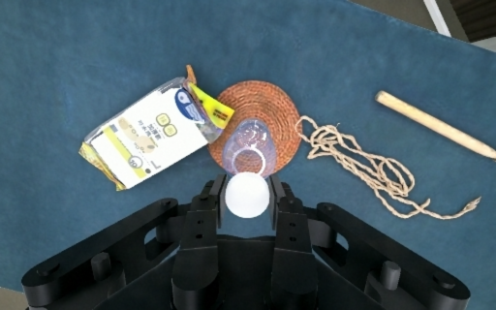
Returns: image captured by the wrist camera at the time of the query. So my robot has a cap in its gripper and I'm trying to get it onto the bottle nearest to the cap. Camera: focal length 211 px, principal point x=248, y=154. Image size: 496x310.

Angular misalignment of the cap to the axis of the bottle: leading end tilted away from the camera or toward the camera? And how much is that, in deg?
away, 0.5°

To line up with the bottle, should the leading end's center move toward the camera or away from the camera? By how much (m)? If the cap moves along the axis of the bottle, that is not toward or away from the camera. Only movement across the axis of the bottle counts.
toward, 0.0098 m

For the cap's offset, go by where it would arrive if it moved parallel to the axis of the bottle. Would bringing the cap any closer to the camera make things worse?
No

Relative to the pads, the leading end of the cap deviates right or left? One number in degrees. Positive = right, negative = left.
0.0
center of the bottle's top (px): x=248, y=163
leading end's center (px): x=247, y=191
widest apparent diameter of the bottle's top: 35 px
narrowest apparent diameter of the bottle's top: 32 px
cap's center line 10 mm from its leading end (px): x=247, y=198

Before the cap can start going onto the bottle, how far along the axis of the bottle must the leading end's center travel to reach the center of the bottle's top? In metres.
Hard to tell from this far: probably 0.0220 to 0.0420 m. A closer look would help.
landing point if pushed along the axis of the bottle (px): x=249, y=173
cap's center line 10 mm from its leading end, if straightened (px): x=246, y=198
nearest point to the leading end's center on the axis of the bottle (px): x=246, y=179
